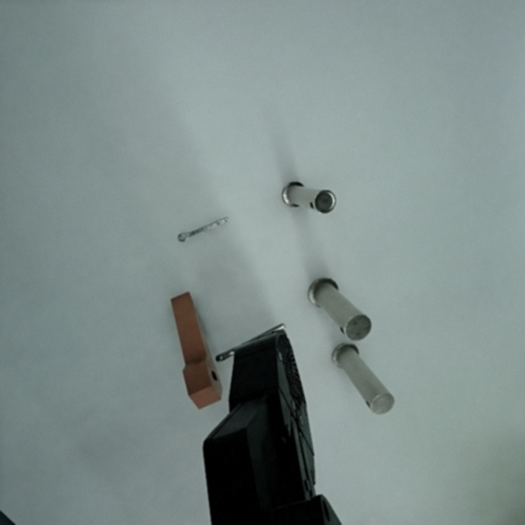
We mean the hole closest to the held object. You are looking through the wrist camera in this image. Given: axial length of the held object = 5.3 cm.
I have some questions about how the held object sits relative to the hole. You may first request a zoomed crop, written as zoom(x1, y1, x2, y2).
zoom(150, 310, 250, 410)
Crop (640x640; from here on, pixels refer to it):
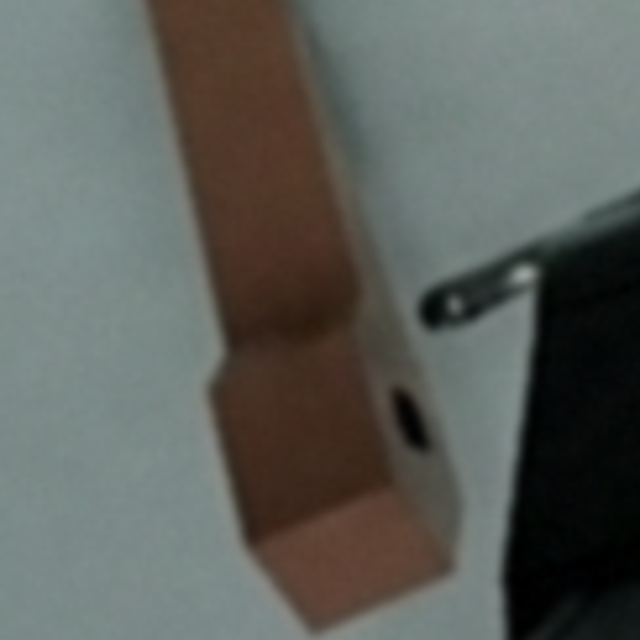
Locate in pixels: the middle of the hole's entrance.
[410, 419]
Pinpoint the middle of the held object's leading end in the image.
[421, 320]
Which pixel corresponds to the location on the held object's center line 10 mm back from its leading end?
[505, 278]
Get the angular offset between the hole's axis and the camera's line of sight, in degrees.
77 degrees
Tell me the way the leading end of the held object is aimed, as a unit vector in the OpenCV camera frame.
[-0.90, 0.44, -0.07]
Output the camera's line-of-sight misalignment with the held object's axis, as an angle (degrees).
78 degrees
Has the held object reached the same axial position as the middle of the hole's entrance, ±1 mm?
No
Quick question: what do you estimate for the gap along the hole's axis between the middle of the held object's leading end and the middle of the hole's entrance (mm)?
5.3 mm
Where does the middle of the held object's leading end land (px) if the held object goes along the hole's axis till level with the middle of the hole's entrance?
[376, 339]
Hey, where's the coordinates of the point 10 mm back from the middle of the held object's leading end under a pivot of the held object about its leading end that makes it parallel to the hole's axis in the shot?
[507, 282]
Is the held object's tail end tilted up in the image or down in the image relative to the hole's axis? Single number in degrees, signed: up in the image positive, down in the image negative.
3
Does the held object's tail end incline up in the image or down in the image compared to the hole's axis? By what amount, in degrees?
Up, 3 degrees
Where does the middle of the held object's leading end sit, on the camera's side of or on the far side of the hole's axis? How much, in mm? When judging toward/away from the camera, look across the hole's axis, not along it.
Hard to tell from this view: somewhere between 9.0 mm to the camera's side and 2.0 mm to the far side. I'd look again from closer, or from another side.
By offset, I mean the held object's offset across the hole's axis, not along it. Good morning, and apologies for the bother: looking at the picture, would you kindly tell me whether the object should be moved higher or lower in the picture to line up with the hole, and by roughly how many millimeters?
Lower, by 9.0 mm
